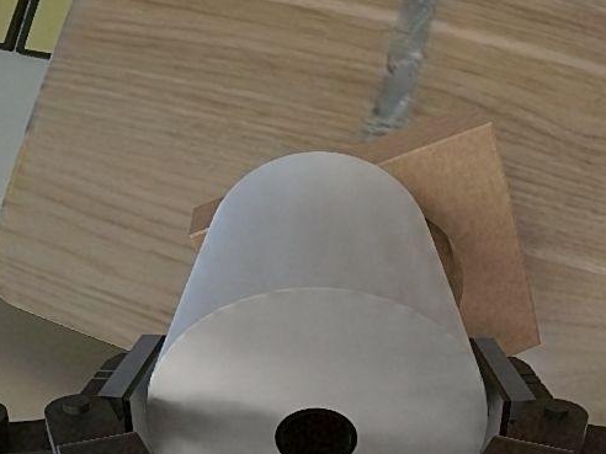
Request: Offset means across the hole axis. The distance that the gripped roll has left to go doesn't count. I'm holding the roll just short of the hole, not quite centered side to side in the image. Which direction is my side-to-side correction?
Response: Rightward.

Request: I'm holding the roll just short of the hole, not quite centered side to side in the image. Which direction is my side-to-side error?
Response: Leftward.

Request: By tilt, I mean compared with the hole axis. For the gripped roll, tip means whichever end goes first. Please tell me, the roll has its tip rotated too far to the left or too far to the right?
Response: Too far to the right.

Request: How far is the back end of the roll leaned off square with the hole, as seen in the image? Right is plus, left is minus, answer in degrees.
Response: -6°

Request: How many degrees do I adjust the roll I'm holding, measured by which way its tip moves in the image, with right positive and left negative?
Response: -6°

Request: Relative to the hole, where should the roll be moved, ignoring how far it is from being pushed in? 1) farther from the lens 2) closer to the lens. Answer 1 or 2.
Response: 1
